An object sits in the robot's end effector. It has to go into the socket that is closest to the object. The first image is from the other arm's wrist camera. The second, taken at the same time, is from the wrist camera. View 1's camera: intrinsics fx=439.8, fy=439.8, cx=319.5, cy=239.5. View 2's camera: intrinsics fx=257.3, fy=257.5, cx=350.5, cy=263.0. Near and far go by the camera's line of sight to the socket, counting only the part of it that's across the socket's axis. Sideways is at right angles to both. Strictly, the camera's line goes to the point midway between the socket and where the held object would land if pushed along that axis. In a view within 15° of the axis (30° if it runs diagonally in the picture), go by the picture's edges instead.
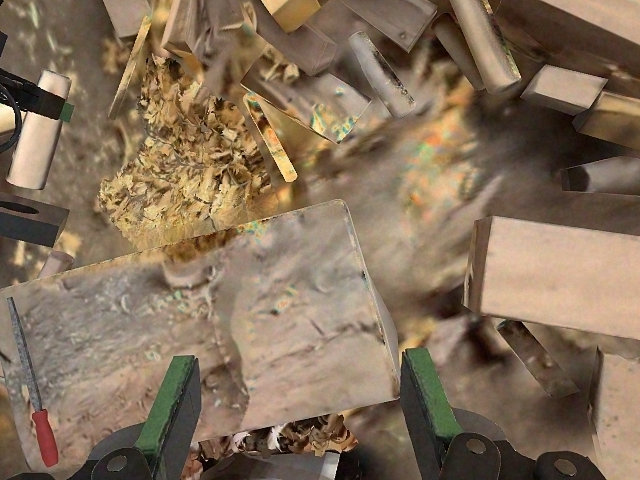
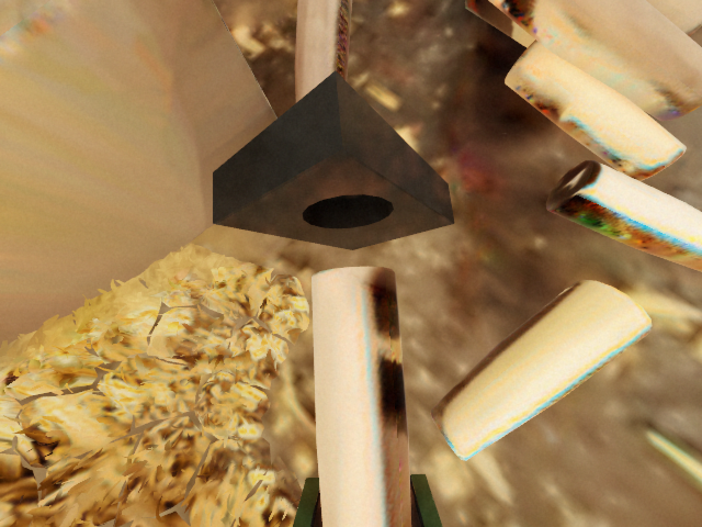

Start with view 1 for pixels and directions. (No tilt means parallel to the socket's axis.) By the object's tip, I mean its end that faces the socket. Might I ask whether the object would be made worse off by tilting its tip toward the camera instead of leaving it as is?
No
